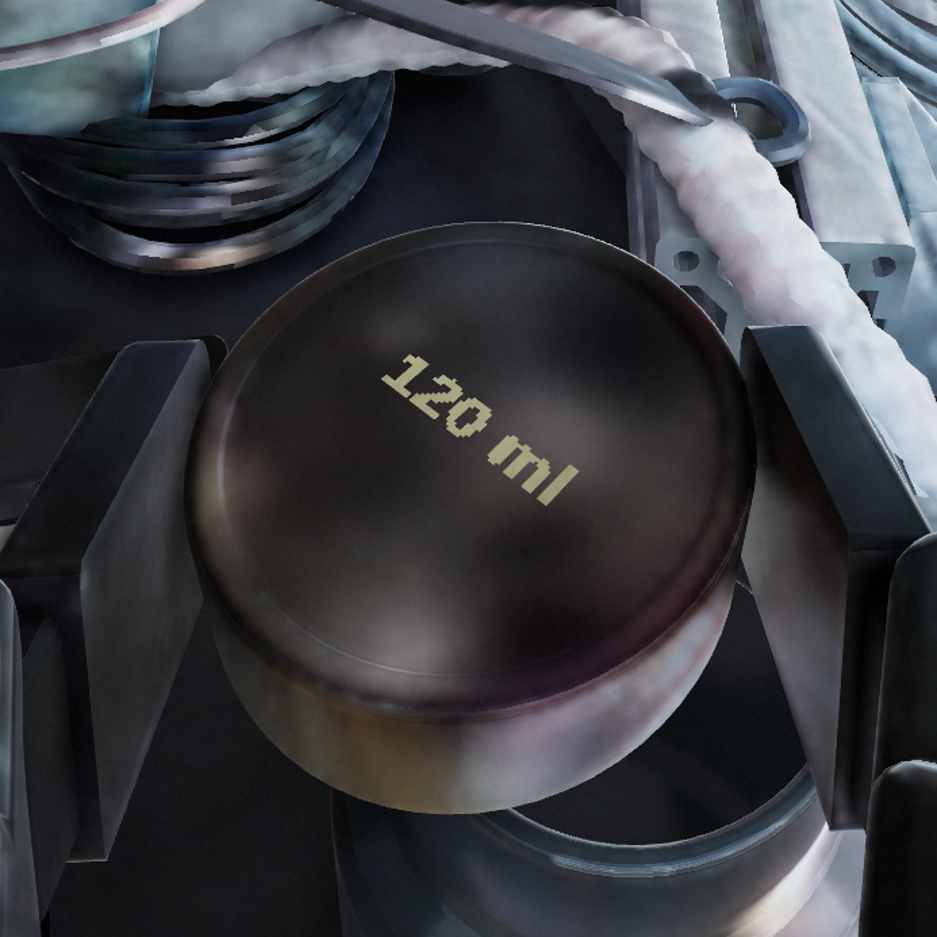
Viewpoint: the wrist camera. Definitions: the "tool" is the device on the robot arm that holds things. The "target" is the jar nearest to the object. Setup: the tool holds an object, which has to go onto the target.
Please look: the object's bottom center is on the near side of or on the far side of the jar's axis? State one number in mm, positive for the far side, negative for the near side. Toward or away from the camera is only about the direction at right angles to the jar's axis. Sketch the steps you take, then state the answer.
Bottom at (478, 533), jar at (632, 614)
Gap along the axis ≈ 9.1 mm
Pushed straight on, it lands at (477, 594)
Its miss has a component of 8.9 px to the far side
Scale that way ≈ 9.2 px/mm
Offset = 8.9 / 9.2 = 1.0 mm
Answer: 1.0
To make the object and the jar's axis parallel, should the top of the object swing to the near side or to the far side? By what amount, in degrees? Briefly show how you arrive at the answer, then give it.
Bottom at (478, 533)
10 mm back along its center line: (477, 469)
If it were straight, that would be at (479, 460)
The difference has a component of 9.3 px to the near side
At about 9.07 px/mm, that's 9.3 / 9.07 = 1.0 mm
Its top leans asin(1.0 / 10) = 6° that way, so its bottom points to the far side
Answer: 6 degrees to the far side
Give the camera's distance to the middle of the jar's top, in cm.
13.7 cm
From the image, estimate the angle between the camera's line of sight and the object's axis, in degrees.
32
